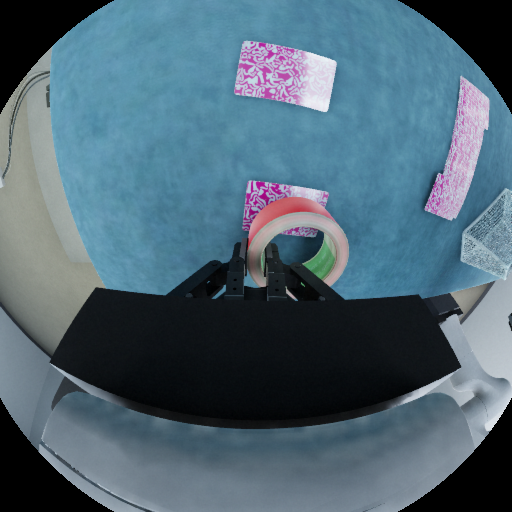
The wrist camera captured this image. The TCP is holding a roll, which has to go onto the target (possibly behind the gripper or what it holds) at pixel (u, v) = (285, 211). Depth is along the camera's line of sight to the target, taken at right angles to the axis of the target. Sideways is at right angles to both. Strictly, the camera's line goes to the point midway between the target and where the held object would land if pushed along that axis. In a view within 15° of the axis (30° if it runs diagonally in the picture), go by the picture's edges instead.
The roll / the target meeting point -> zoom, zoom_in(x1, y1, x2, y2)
zoom_in(190, 130, 350, 290)
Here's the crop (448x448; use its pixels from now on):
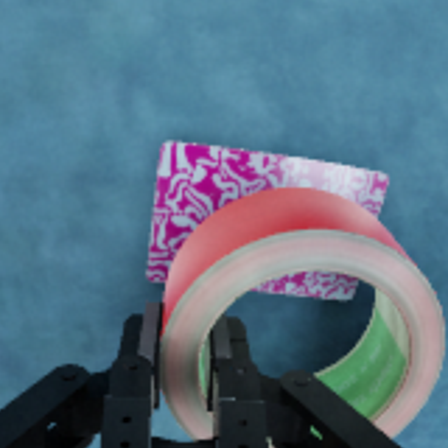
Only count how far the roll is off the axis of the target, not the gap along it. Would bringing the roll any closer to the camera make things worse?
No
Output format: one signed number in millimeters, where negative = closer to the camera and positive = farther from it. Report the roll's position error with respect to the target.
33.1
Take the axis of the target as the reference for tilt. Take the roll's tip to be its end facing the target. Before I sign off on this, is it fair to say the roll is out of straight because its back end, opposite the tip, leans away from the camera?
No
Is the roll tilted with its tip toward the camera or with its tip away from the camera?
It's tilted 5° with its tip away from the camera.
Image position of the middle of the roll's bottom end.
[288, 306]
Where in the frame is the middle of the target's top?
[267, 226]
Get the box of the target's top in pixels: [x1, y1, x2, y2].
[146, 142, 389, 300]
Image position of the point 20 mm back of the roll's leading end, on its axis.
[296, 331]
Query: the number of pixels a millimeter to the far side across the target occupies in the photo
2.3
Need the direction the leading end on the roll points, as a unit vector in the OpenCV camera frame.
[0.01, -0.55, 0.84]
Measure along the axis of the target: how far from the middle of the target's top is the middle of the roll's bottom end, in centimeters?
0.70 cm
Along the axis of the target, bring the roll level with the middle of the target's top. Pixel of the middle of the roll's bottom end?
[285, 297]
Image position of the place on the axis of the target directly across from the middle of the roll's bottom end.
[270, 234]
